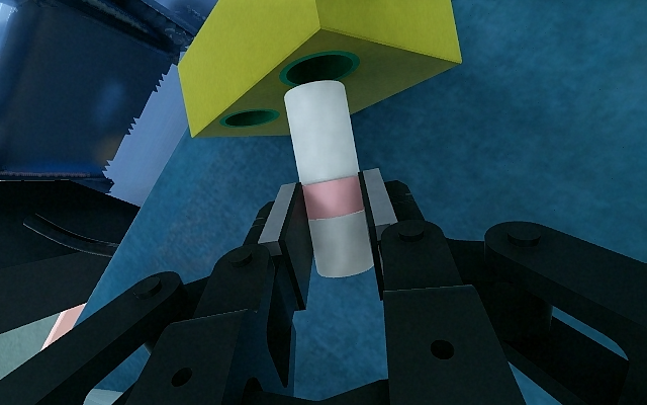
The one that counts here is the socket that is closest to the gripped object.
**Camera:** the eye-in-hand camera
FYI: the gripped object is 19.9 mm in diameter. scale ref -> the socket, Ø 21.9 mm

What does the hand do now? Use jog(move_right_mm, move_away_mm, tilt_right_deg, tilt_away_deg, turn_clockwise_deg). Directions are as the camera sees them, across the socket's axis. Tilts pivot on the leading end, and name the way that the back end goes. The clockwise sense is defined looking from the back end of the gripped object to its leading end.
jog(3.0, -0.1, 1, -3, 0)
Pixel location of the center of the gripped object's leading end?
[313, 90]
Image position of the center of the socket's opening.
[319, 71]
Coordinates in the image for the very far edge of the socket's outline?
[321, 82]
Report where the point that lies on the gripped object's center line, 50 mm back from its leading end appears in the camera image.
[341, 239]
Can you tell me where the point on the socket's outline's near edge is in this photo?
[317, 56]
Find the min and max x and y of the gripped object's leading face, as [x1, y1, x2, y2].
[283, 79, 343, 99]
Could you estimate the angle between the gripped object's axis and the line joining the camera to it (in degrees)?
74°
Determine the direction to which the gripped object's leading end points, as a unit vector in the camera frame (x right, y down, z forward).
[-0.18, -0.98, -0.06]
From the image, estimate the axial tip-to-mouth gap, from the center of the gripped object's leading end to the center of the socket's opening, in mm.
5.7 mm
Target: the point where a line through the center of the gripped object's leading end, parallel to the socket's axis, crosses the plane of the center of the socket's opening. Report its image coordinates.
[310, 73]
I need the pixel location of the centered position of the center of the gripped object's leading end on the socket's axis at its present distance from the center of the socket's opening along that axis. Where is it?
[322, 88]
